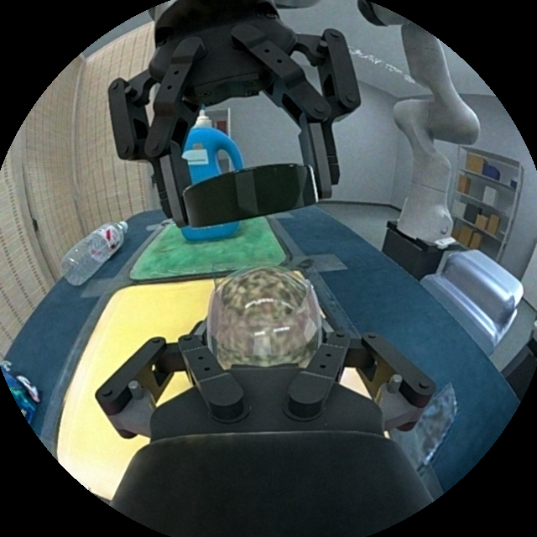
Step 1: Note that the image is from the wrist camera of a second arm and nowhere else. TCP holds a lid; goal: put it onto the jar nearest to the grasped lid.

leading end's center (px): (253, 212)
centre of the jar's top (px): (263, 276)
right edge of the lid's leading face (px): (315, 202)
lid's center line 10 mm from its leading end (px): (250, 193)
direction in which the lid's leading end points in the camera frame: [0.18, 0.92, 0.35]
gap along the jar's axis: 40.6 mm
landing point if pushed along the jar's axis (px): (255, 278)
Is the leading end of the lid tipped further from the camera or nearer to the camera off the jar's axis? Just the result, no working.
nearer
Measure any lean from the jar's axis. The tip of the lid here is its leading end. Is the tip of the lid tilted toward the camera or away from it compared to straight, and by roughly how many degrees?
Toward the camera, 11°
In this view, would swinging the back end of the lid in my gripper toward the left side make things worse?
Yes
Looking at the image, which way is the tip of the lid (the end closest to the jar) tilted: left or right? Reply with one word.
right
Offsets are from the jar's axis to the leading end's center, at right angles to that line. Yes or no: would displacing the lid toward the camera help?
No
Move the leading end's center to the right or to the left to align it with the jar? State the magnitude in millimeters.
right, 4.4 mm
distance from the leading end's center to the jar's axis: 4.9 mm
